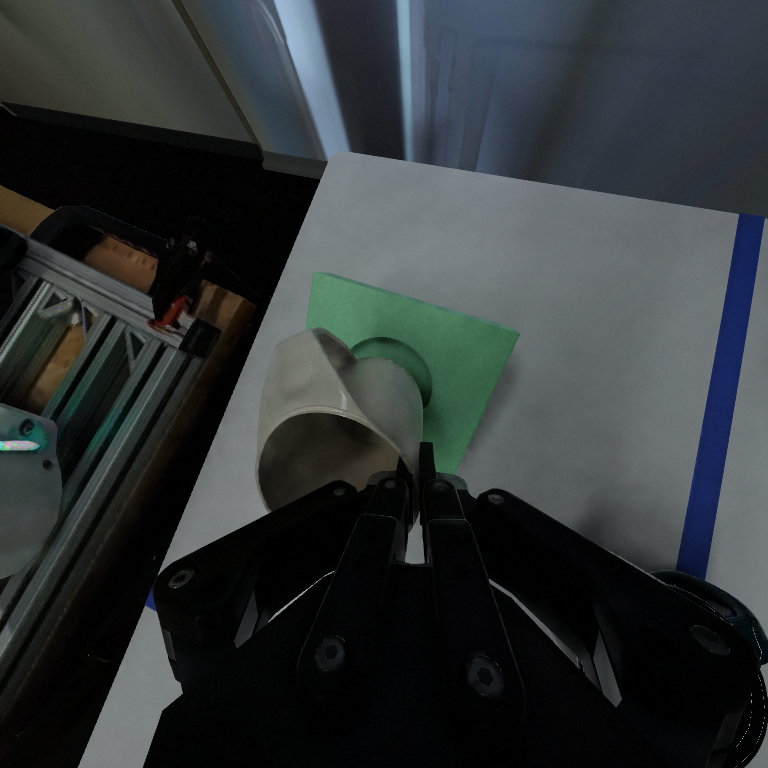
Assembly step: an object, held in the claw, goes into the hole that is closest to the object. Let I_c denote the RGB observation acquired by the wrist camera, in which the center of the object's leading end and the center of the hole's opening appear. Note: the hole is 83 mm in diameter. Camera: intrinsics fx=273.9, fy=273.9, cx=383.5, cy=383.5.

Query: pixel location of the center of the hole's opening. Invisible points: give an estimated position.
[383, 385]

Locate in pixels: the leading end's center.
[373, 402]

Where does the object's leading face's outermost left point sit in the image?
[328, 399]

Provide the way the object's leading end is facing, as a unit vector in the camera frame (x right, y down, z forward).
[0.15, -0.33, 0.93]

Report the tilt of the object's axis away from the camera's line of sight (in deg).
26

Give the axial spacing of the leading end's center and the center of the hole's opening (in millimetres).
21

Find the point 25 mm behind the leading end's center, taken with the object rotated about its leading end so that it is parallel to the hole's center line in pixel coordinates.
[363, 416]

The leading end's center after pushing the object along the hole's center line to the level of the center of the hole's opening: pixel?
[380, 392]

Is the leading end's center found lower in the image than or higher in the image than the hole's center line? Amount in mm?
7 mm lower

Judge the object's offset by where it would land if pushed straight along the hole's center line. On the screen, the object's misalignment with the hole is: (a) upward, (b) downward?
(b) downward

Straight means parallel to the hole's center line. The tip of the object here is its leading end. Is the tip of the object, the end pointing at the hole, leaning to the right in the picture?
No

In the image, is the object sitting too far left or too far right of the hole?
Left

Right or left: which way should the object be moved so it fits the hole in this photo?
right
